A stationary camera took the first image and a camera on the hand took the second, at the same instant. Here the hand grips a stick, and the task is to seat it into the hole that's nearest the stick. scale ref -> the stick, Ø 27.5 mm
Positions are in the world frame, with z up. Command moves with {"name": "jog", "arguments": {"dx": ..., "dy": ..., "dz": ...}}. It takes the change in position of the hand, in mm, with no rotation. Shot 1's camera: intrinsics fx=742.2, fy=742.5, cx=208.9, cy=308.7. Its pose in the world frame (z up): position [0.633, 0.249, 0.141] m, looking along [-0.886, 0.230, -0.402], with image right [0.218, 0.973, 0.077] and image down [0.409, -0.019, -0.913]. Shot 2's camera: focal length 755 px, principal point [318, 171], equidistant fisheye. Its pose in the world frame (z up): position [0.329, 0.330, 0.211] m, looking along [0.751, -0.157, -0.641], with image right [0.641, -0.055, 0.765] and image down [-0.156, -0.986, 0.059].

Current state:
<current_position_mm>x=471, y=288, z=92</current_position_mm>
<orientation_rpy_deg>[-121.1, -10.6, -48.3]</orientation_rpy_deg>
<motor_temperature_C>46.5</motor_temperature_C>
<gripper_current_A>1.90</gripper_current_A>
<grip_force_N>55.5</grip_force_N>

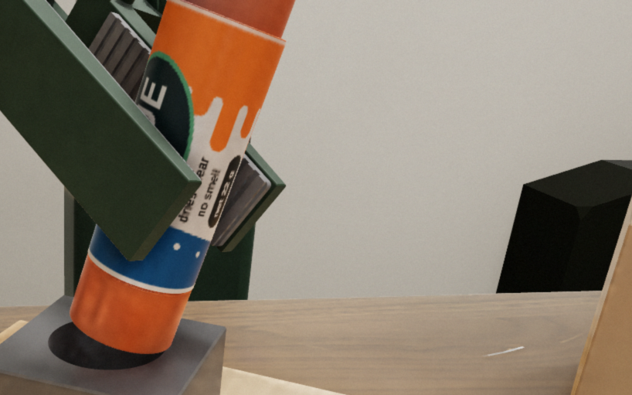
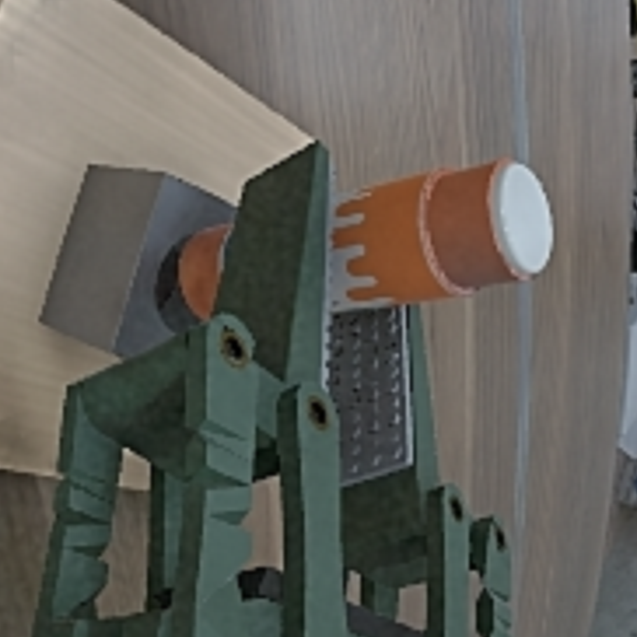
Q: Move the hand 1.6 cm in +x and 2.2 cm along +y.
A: {"name": "jog", "arguments": {"dx": 16, "dy": 22, "dz": 0}}
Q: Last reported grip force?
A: 55.5 N
